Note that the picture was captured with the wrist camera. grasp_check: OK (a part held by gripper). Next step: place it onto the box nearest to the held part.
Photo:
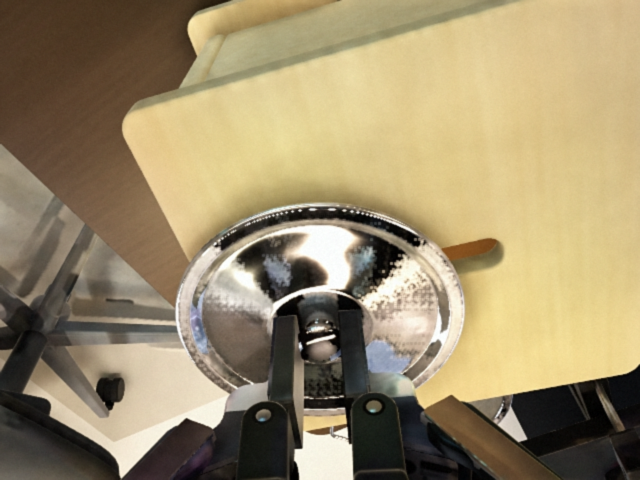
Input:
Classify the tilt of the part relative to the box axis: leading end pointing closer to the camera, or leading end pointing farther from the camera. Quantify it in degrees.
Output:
Closer, 1.0 degrees
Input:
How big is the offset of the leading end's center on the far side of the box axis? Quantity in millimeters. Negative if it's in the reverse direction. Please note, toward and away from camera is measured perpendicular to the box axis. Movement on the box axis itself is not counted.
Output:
13.7
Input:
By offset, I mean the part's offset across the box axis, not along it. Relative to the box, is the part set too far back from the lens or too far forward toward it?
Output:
Too far back from the lens, 13.7 mm.
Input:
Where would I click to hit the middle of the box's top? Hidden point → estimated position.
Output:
[419, 265]
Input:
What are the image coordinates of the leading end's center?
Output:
[320, 321]
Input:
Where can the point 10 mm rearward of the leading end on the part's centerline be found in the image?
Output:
[320, 342]
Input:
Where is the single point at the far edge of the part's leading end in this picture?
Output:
[336, 410]
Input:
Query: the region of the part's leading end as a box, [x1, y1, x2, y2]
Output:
[176, 201, 463, 411]
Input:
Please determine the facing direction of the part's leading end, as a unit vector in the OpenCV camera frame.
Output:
[-0.01, -0.58, 0.81]
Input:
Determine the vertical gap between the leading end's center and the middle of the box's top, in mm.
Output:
7.5 mm
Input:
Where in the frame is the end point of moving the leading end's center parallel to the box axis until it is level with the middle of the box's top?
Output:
[320, 306]
